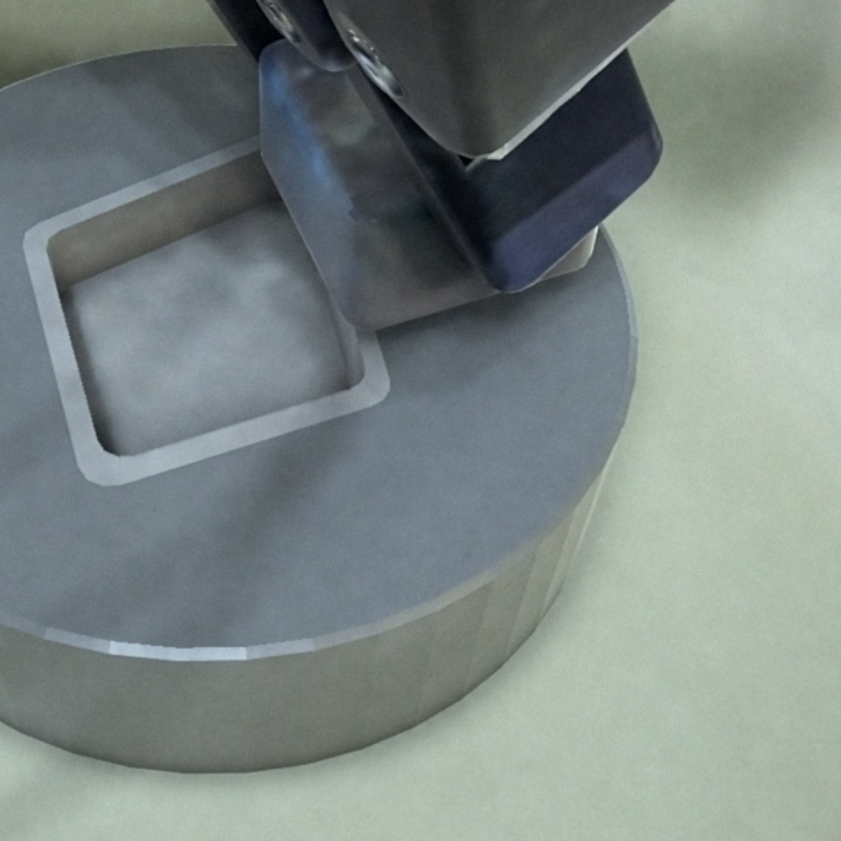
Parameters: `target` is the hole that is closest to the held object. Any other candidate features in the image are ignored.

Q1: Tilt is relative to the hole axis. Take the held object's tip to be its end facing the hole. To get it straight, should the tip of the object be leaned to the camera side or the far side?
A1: Lean it 3° to the far side.
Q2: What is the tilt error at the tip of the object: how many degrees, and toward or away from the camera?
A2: 3° toward the camera
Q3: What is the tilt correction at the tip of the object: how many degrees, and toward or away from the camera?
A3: 3° away from the camera
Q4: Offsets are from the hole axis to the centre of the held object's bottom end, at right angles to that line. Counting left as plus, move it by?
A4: 24.5 mm
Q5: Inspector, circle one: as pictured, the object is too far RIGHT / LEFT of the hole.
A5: Right
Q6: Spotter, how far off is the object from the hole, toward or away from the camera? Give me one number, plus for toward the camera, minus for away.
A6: -11.5 mm
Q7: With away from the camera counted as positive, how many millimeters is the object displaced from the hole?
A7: 11.5 mm
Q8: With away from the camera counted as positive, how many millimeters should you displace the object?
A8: -11.5 mm
